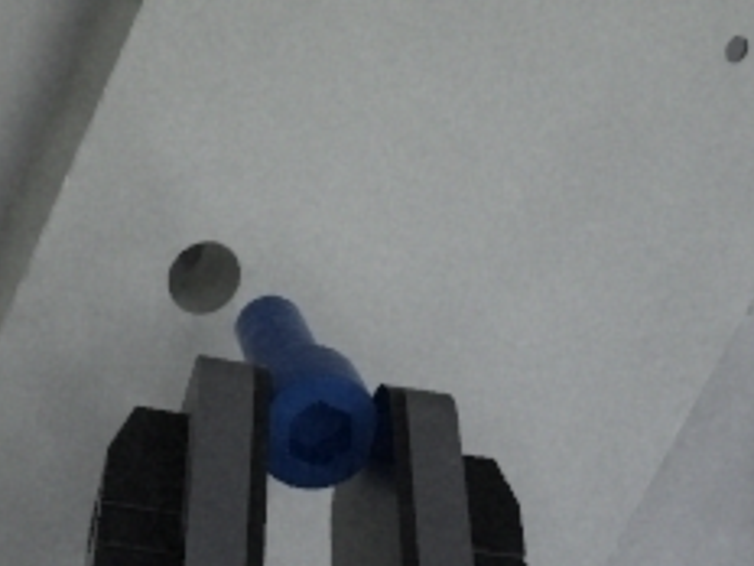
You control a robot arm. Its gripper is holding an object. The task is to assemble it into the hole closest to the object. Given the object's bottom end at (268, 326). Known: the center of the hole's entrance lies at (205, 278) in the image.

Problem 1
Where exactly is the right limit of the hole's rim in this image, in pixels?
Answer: (240, 273)
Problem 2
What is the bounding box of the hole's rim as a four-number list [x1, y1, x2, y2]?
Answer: [169, 243, 239, 313]
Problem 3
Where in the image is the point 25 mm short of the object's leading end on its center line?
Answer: (315, 426)
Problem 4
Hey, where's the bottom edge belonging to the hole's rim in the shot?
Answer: (206, 313)
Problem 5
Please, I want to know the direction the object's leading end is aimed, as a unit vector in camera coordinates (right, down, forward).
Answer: [-0.23, -0.43, 0.87]
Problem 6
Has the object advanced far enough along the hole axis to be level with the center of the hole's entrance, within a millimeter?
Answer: no
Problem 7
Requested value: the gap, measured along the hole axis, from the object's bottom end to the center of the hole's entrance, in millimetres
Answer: 12.5 mm
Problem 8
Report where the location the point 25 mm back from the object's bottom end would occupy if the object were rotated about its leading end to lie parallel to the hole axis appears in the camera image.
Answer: (367, 419)
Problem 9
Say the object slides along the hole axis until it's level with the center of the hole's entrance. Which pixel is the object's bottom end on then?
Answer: (228, 288)
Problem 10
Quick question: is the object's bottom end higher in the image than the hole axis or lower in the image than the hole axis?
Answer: lower
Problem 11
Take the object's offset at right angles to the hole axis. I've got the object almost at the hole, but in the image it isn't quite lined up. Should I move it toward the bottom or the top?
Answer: top
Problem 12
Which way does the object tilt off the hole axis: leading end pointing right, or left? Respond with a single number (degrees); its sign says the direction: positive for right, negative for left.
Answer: 12.2
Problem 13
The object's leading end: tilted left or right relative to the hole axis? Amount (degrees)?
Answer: right, 12.2°
